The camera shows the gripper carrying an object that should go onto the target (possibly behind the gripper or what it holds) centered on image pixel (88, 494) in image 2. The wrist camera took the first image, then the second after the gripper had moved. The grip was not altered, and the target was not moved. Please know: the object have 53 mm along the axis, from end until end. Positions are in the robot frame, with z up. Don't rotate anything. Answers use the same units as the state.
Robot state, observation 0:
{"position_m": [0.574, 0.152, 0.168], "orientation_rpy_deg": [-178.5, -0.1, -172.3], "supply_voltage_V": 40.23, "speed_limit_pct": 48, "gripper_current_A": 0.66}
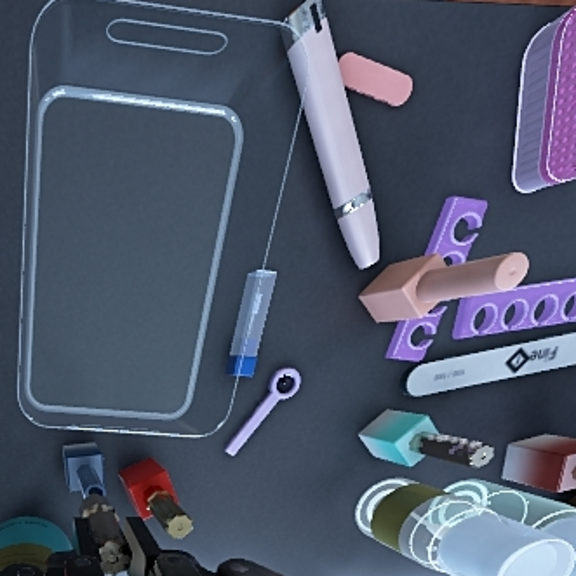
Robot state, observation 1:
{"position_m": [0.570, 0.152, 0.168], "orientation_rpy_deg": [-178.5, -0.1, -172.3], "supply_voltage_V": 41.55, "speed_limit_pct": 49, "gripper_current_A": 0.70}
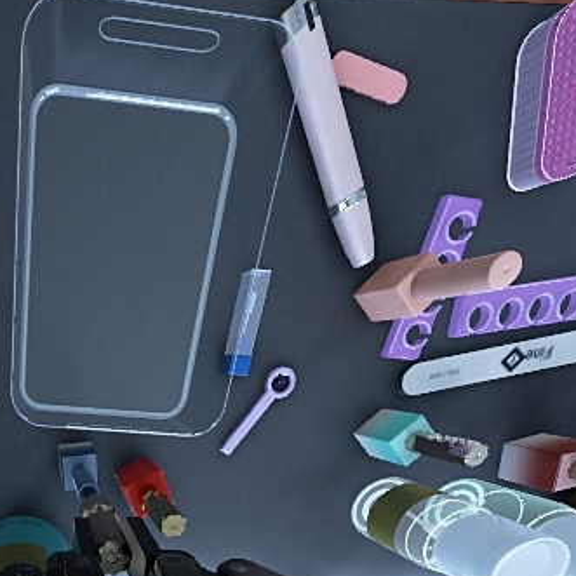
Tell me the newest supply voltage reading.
41.55 V
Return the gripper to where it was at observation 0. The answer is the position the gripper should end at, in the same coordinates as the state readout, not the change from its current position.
[0.574, 0.152, 0.168]
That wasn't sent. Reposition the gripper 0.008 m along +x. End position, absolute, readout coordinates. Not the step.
[0.578, 0.152, 0.168]
